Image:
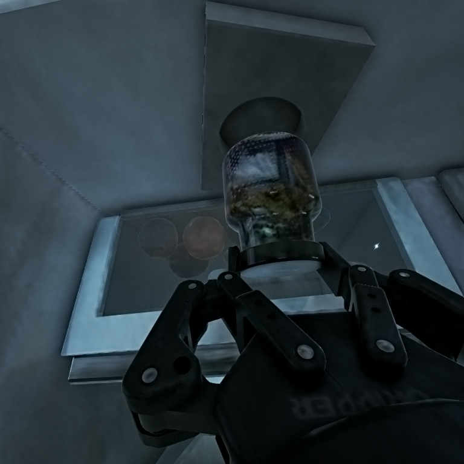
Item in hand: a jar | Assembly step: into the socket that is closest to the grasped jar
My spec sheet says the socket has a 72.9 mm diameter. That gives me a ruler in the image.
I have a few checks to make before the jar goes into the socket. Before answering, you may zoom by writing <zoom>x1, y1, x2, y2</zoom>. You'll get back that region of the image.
<zoom>140, 20, 410, 290</zoom>
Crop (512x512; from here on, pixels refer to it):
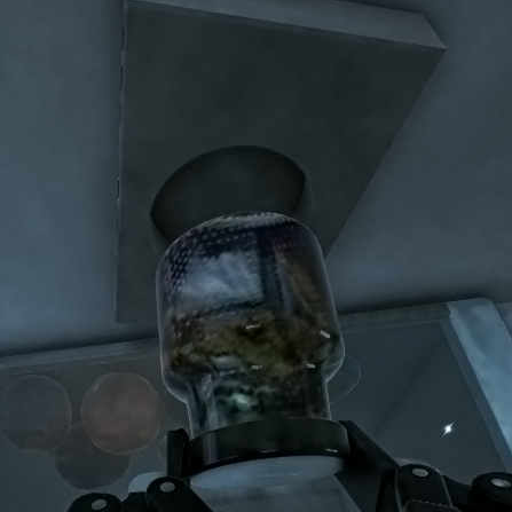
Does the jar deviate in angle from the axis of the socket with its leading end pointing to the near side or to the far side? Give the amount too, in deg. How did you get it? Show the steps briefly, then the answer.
If it were straight, the jar would be seen about 46° from end-on
It's seen about 53° from end-on
Its tail end leans 53 - 46 = 7° to the far side, so its leading end points to the near side
Final answer: 7° to the near side
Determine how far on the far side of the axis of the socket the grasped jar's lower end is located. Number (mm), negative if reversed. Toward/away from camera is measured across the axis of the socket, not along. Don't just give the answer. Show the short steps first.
Leading end at (235, 268), socket at (229, 226)
Gap along the axis ≈ 21.2 mm
Pushed straight in, it lands at (230, 234)
Its miss has a component of 8.1 px to the far side
Scale that way ≈ 1.77 px/mm
Offset = 8.1 / 1.77 = 4.6 mm
Final answer: +4.6
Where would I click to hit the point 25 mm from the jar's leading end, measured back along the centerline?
(243, 318)
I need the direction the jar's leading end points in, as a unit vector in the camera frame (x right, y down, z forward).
[-0.07, -0.93, 0.36]
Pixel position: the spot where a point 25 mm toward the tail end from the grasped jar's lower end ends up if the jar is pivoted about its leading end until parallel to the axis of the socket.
(242, 313)
